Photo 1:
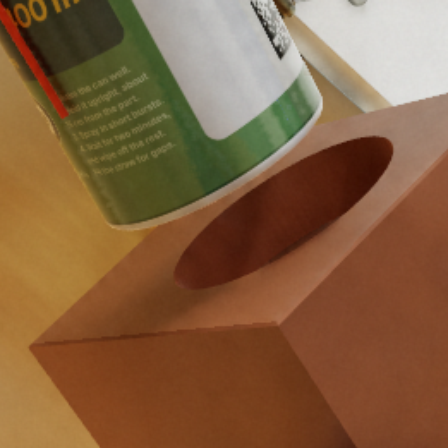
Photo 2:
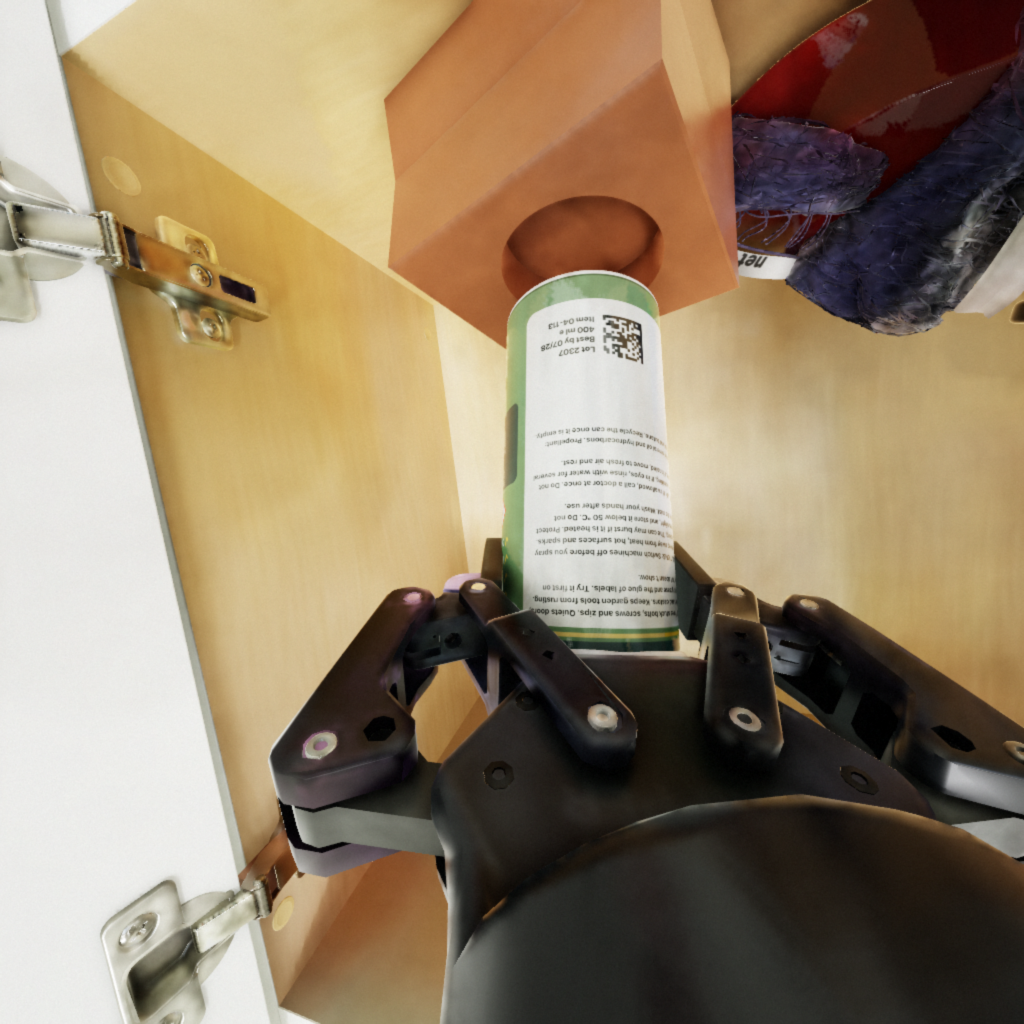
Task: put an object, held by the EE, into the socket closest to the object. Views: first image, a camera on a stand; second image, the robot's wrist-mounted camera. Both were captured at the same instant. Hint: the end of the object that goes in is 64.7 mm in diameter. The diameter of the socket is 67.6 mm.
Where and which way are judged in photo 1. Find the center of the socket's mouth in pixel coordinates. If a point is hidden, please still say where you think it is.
[280, 211]
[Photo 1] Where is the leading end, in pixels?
[215, 165]
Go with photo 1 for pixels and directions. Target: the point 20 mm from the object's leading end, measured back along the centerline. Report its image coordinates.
[178, 99]
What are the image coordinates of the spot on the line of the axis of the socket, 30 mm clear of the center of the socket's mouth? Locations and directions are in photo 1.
[222, 118]
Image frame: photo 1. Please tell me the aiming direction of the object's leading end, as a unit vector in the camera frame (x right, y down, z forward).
[0.50, 0.77, 0.39]
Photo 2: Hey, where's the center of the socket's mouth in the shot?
[580, 268]
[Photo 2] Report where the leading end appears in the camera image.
[580, 325]
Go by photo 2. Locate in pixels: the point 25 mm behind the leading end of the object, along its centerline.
[581, 376]
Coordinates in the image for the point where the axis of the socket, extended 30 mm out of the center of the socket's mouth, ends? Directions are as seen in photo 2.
[579, 333]
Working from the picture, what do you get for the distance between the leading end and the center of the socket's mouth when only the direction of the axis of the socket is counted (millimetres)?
20.9
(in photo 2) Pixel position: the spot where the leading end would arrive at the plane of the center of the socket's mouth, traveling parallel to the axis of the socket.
[581, 281]
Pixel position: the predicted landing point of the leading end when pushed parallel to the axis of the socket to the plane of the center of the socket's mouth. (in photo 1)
[255, 229]
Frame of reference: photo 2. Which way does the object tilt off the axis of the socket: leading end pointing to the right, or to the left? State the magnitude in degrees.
1 degree left
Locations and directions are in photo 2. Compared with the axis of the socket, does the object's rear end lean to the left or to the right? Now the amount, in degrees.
1 degree right
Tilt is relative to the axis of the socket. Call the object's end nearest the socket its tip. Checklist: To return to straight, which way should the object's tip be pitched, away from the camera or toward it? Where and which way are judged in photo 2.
The tip should be pitched 3° toward the camera.
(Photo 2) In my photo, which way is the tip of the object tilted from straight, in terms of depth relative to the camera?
Away from the camera
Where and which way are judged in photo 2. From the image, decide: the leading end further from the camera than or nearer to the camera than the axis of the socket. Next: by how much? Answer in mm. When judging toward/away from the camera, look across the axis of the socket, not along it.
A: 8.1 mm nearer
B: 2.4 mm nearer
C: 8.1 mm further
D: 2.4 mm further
C
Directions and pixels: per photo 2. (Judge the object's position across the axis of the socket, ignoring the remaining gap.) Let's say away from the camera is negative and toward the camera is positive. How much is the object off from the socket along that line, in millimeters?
-8.1 mm
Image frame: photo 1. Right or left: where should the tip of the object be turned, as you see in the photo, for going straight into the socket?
right
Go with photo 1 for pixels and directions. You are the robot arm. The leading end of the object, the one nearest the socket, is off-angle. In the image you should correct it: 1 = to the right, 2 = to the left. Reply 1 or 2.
1
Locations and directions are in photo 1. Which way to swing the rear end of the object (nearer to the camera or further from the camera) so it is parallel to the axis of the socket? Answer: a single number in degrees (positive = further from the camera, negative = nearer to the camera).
+1
